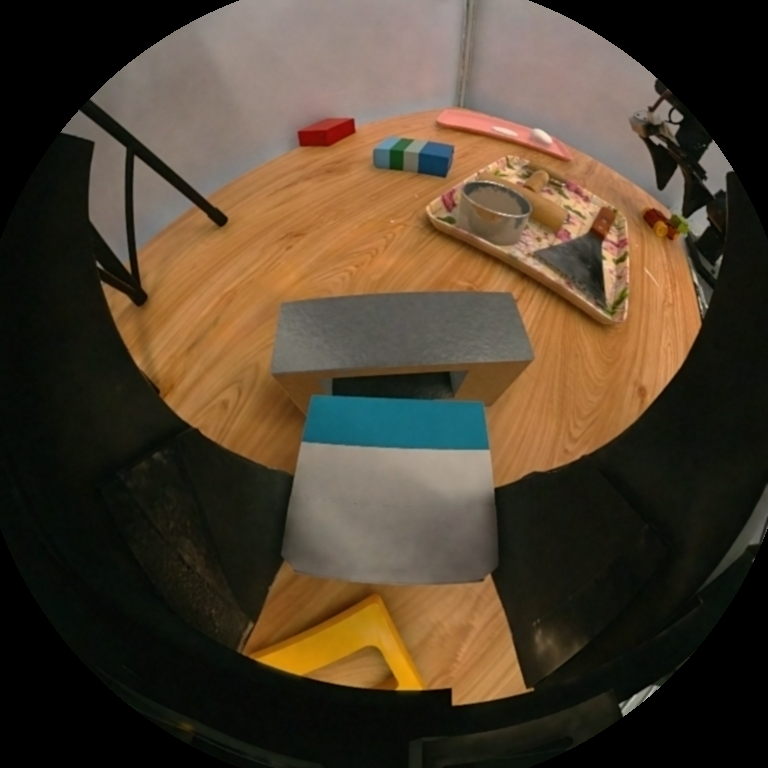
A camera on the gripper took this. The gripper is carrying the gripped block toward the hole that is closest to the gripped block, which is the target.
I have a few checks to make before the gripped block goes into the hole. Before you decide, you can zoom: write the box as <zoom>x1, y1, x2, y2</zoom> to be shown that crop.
<zoom>240, 240, 600, 600</zoom>
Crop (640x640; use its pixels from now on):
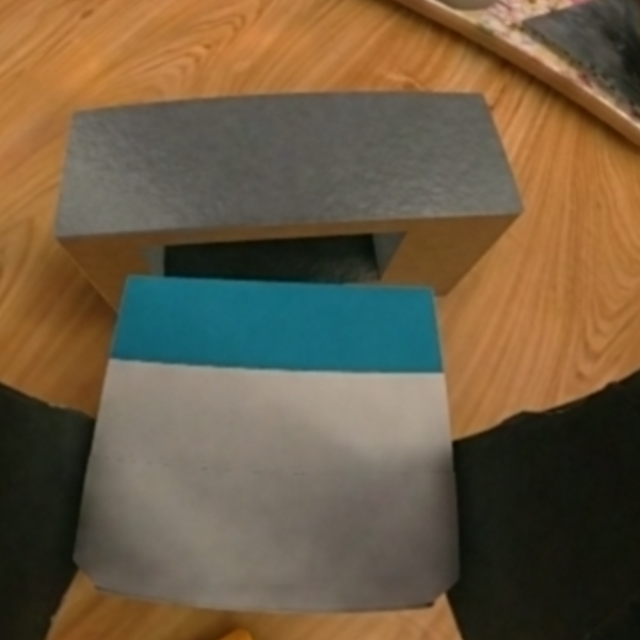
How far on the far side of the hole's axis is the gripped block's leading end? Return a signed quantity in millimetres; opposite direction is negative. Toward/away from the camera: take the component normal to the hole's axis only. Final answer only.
-13.5
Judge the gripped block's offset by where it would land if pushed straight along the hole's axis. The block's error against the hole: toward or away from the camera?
Toward
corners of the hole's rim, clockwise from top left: (137, 246), (408, 231), (379, 281), (163, 294)
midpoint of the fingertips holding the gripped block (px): (273, 437)
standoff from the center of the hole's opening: 19.2 mm
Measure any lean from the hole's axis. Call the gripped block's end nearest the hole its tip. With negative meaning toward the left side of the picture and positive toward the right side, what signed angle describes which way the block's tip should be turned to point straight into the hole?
-5.9°
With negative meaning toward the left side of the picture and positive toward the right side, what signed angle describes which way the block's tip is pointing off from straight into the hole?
+5.9°
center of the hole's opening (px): (273, 266)
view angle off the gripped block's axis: 61.2°
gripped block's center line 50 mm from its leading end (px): (267, 546)
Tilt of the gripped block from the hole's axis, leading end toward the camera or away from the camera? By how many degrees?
away, 12.5°
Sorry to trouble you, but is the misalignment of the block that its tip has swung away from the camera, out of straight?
Yes
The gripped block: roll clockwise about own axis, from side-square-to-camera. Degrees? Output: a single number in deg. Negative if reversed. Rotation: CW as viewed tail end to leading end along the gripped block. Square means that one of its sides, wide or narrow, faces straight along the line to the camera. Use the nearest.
+0.2
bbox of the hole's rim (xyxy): [137, 231, 408, 294]
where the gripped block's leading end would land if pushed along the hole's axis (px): (272, 244)
